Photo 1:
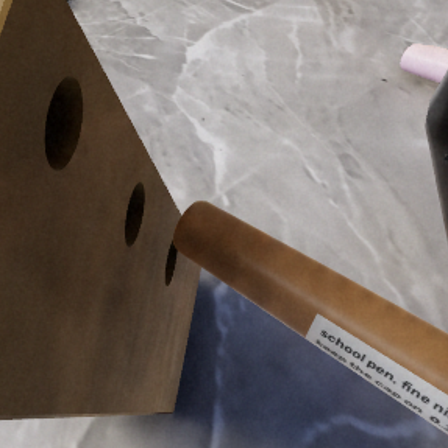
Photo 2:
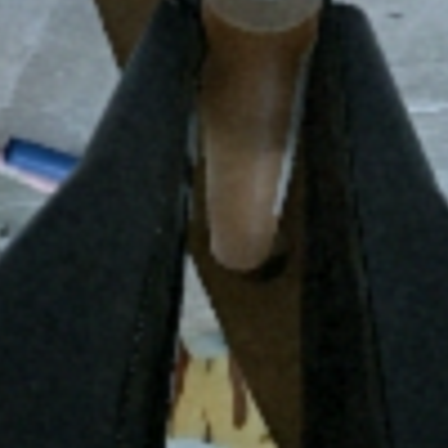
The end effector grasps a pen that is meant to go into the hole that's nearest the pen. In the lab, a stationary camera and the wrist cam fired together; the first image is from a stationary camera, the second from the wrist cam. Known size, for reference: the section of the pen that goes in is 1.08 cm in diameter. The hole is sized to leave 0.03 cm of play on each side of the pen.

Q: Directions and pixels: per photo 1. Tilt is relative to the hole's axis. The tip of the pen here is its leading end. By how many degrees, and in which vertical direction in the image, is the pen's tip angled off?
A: 19.5° up
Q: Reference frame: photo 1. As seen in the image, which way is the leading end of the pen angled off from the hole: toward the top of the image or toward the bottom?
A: top
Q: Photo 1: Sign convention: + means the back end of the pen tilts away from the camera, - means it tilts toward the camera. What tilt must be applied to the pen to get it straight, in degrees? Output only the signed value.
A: +6.7
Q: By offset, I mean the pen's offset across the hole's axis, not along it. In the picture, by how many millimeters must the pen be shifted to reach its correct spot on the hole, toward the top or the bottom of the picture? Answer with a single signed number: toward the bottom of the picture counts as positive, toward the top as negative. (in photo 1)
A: +0.6 mm
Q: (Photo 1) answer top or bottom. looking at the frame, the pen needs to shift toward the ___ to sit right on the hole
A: bottom
